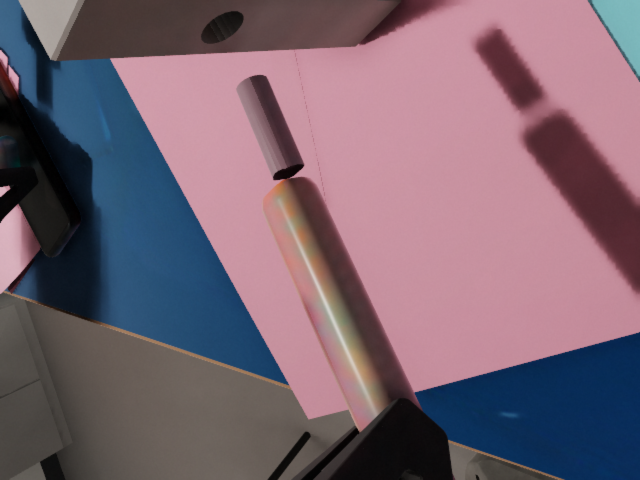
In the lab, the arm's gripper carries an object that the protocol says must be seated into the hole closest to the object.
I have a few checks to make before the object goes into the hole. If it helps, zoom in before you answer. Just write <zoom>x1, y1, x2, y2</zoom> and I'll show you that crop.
<zoom>140, 0, 350, 210</zoom>
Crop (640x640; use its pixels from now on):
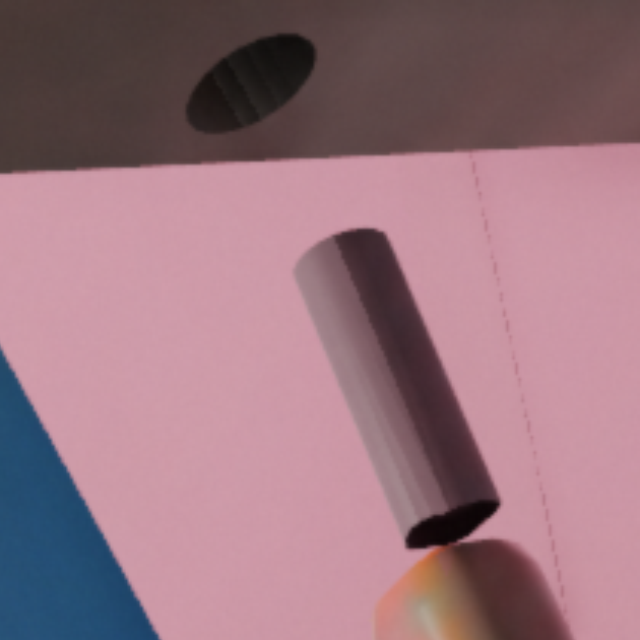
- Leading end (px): (340, 256)
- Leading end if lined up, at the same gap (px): (330, 222)
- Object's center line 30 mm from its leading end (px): (479, 562)
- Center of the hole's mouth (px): (251, 85)
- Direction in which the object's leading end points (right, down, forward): [-0.40, -0.89, 0.21]
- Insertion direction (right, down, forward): [-0.50, -0.86, 0.09]
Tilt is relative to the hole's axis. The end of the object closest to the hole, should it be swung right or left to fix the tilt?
It should be swung left.
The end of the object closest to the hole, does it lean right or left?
It leans right.
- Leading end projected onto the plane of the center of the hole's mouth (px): (265, 126)
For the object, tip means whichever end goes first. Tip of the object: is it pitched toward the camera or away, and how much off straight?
Away, 7°
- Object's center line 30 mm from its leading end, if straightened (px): (513, 556)
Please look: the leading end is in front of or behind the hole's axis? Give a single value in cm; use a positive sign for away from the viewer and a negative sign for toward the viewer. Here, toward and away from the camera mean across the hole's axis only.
0.74
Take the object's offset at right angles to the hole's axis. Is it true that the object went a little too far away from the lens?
Yes
